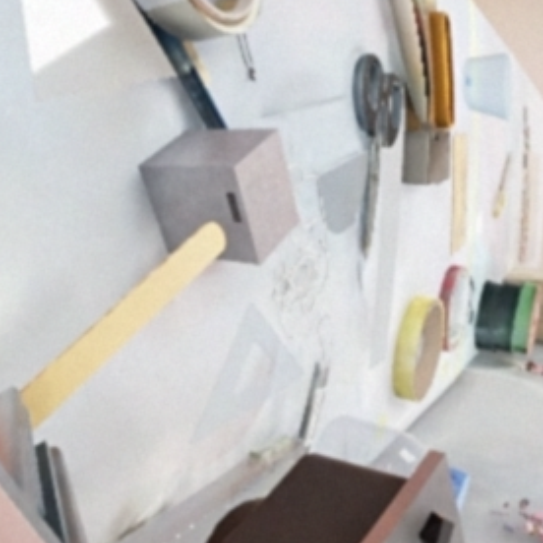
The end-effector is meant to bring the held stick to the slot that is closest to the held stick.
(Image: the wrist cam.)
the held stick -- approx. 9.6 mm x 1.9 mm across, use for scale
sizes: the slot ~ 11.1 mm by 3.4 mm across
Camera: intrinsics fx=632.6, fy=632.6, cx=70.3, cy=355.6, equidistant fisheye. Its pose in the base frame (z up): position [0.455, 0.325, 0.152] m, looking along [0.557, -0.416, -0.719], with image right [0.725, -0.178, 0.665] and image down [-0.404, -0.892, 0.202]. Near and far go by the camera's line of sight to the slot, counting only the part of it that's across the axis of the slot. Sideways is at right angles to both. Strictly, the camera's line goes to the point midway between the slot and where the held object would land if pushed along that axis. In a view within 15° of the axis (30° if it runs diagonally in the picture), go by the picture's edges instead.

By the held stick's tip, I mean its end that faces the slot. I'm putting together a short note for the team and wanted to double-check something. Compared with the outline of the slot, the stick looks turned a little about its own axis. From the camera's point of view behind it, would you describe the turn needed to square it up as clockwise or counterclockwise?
Clockwise
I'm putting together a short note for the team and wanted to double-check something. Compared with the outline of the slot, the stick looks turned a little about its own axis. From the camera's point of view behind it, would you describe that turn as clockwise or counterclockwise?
Counterclockwise
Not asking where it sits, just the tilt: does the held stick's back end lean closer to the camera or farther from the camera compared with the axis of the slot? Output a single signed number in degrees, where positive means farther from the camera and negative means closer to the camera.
1
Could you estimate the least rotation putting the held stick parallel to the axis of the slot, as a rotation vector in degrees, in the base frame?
[0, 1, 0]
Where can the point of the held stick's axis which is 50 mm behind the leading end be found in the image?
[116, 327]
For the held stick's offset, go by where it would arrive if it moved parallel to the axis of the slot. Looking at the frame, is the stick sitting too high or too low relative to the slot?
Too low
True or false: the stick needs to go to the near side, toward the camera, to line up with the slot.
False
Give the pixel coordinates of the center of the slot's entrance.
[234, 207]
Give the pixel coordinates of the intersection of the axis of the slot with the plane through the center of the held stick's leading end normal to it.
[210, 229]
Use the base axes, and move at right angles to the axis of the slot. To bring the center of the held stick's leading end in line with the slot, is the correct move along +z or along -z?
-z
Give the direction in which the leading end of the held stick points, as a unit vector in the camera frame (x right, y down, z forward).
[0.67, -0.61, 0.42]
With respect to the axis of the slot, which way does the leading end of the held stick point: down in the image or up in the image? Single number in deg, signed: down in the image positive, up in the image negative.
1
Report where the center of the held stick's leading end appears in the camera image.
[220, 231]
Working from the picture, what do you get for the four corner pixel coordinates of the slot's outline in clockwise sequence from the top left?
[225, 192], [234, 192], [242, 222], [233, 221]
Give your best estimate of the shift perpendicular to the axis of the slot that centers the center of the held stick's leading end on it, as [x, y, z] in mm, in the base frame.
[-0.1, 0.4, -3.4]
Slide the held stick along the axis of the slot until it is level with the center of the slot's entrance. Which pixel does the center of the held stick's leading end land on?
[243, 209]
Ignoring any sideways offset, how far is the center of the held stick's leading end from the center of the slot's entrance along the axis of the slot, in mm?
14.3 mm
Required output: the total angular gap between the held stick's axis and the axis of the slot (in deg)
1°
